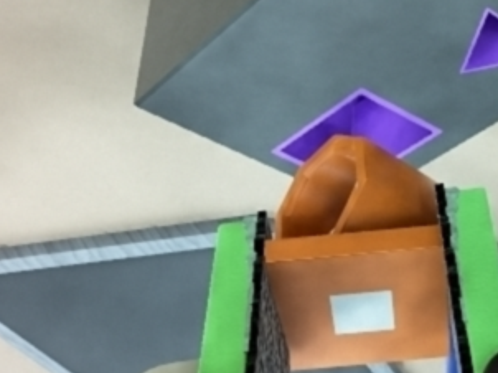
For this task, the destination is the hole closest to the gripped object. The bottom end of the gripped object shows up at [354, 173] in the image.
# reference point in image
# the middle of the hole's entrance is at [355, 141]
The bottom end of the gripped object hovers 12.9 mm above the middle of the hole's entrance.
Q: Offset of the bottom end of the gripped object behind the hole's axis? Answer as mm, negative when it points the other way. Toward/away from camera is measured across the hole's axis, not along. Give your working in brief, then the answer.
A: Leading end at [354, 173], hole at [355, 141]
Gap along the axis ≈ 12.9 mm
Pushed straight in, it lands at [356, 116]
Its miss has a component of 25.6 px toward the viewer
Scale that way ≈ 2.94 px/mm
Offset = 25.6 / 2.94 = 8.7 mm
Answer: -8.7
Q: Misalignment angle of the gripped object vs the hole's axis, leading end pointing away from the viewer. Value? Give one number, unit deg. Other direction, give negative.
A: +15
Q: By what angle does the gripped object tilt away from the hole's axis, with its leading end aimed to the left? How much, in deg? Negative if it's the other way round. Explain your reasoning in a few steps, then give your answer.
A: Leading end at [354, 173]
30 mm back along its center line: [361, 296]
If it were straight, that would be at [348, 321]
The difference has a component of 12.0 px to the right
At about 5.93 px/mm, that's 12.0 / 5.93 = 2.0 mm
Its back end leans asin(2.0 / 30) = 4° that way, so its leading end points to the left
Answer: +4
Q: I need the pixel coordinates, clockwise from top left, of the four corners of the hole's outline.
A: [279, 150], [360, 93], [433, 132], [350, 183]
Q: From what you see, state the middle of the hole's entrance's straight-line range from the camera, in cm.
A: 21.3 cm
